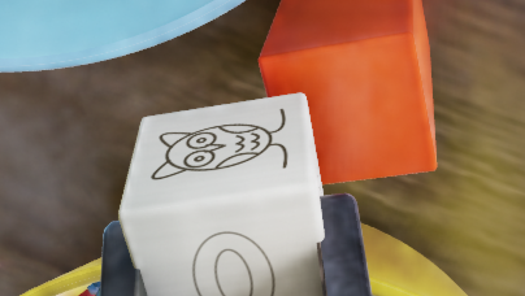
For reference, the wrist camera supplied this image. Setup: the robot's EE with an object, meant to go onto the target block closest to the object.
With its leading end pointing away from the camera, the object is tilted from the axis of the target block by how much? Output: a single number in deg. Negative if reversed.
0

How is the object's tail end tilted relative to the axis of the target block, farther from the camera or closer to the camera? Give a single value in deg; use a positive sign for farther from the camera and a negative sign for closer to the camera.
0

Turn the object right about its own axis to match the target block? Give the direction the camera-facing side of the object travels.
No

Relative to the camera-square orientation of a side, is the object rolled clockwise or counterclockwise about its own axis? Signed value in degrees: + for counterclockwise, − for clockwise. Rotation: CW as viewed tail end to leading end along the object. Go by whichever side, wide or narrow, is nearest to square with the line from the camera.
+13

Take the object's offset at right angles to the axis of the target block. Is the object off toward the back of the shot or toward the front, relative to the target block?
Toward the back

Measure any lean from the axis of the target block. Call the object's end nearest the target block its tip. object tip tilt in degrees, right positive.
-9
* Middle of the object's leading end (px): [238, 172]
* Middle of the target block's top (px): [348, 116]
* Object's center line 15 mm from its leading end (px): [236, 221]
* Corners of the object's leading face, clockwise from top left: [140, 115], [305, 89], [329, 225], [177, 247]
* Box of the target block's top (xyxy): [255, 32, 438, 191]

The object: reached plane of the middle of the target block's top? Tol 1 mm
No
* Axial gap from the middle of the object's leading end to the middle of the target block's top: 8 mm
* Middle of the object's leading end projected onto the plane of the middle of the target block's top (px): [245, 149]
